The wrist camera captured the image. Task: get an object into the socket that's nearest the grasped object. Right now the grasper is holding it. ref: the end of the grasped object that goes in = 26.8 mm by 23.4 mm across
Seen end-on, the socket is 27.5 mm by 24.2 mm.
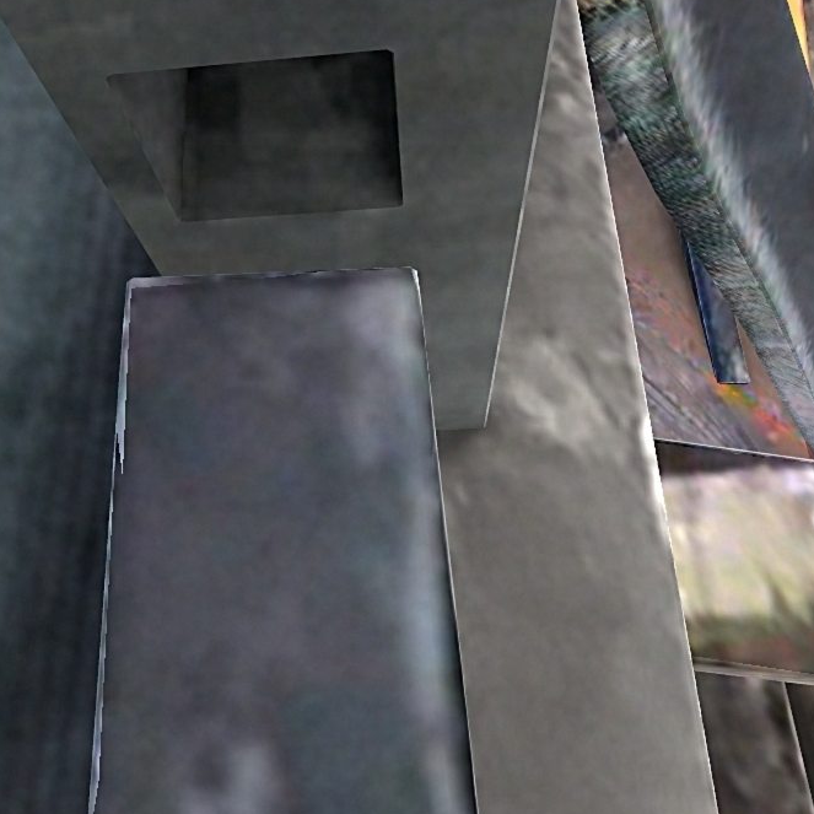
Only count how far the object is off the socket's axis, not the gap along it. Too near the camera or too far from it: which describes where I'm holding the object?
Too near the camera.
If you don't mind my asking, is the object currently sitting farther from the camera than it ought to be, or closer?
closer
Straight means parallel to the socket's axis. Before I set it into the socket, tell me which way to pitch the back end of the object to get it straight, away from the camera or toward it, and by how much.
Toward the camera by 3.7°
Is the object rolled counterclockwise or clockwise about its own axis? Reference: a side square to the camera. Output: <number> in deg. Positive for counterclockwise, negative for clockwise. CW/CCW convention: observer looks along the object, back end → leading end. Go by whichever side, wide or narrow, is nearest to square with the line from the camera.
-1.2
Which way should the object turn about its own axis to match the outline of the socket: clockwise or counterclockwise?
counterclockwise
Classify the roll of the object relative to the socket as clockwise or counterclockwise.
clockwise
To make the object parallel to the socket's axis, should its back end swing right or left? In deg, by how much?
left, 0.9 degrees
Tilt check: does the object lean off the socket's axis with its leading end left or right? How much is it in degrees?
left, 0.9 degrees
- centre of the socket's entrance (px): (270, 148)
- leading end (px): (269, 320)
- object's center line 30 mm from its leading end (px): (276, 712)
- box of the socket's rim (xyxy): [103, 48, 403, 222]
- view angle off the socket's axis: 58.7 degrees
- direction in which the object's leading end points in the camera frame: [-0.02, -0.92, 0.40]
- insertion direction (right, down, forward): [0.00, -0.89, 0.46]
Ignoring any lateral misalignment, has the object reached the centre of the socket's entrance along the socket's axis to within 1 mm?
no
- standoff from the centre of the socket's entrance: 17.7 mm
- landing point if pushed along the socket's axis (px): (269, 144)
